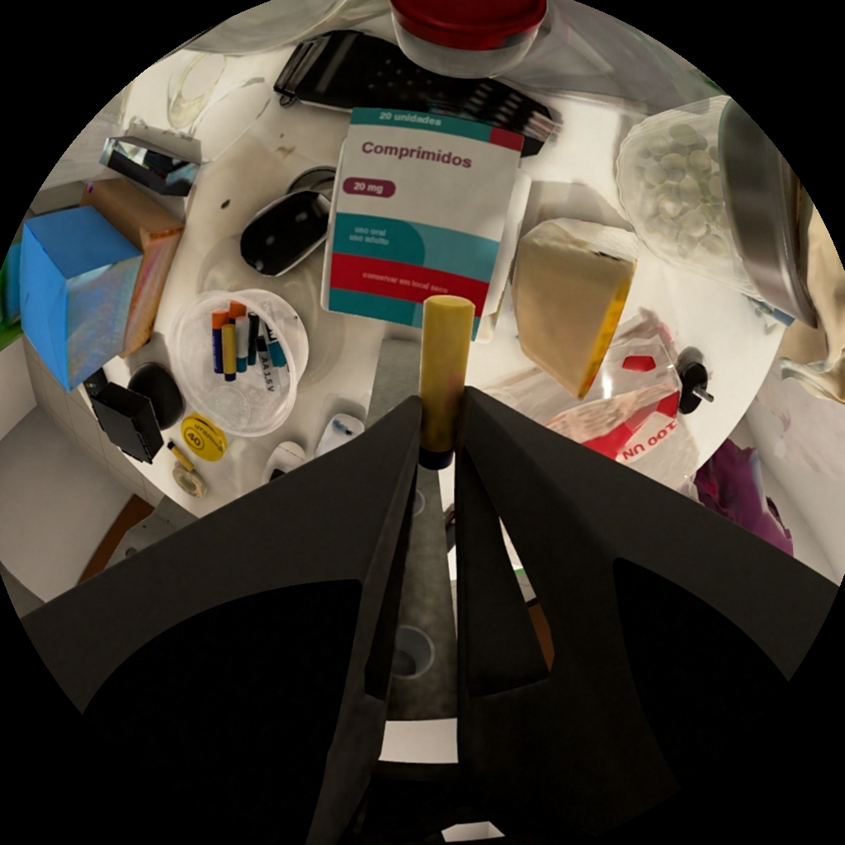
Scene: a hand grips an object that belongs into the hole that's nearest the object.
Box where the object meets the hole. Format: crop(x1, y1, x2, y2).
crop(310, 290, 550, 530)
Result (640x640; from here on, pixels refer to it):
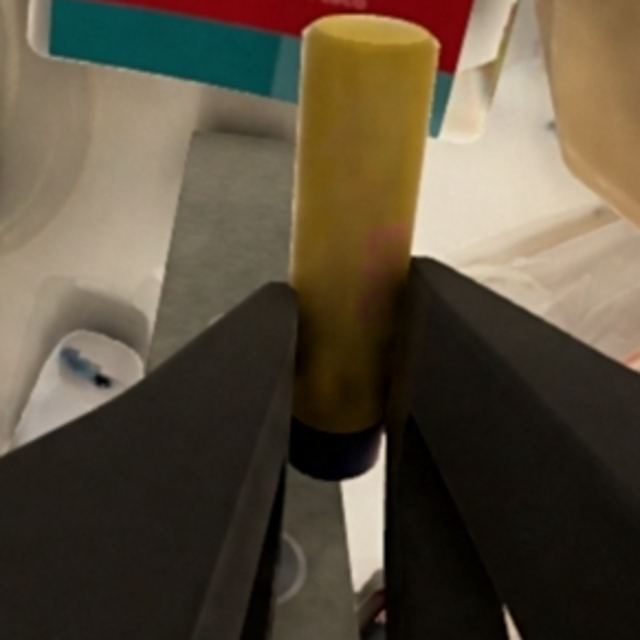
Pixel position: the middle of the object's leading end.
x=329, y=459
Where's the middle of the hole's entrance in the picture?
x=247, y=561
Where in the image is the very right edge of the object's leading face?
x=374, y=465
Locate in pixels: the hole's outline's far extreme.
x=256, y=525
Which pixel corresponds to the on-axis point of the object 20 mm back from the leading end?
x=347, y=287
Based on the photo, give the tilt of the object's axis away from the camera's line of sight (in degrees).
46
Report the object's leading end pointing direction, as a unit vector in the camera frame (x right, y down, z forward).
[-0.05, 0.80, 0.60]
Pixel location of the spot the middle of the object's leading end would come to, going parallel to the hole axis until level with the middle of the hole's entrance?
x=301, y=575
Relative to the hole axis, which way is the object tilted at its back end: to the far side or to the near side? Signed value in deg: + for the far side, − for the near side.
-2
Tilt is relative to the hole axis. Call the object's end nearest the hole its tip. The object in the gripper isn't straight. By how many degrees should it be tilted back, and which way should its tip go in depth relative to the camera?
2°, tip toward the camera
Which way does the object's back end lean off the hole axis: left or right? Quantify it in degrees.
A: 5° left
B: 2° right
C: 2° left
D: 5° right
A
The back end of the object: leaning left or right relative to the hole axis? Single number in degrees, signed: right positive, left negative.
-5
